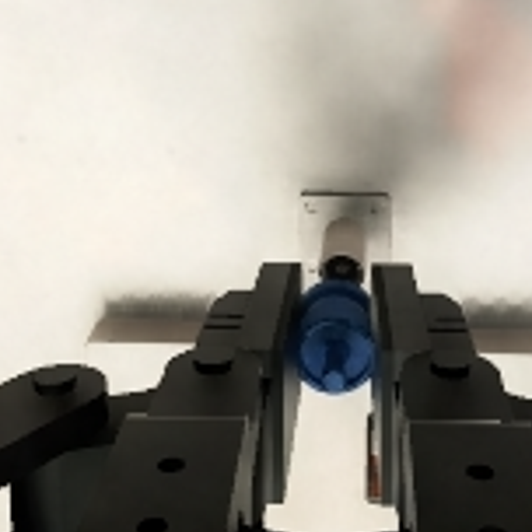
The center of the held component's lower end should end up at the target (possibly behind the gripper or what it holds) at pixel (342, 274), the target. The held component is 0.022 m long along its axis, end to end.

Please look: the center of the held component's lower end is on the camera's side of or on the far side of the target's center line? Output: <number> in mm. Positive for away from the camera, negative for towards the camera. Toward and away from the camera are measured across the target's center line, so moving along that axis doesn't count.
+6.8
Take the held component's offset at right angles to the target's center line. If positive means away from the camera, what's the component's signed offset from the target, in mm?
+6.8 mm
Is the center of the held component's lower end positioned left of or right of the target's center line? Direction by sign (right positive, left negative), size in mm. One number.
-0.4
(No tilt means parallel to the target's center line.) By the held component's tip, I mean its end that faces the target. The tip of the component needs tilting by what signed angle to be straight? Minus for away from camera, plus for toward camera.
+4°
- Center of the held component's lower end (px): (337, 314)
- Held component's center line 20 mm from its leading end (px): (335, 372)
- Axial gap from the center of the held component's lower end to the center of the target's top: 1.7 mm
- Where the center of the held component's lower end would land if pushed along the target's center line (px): (337, 309)
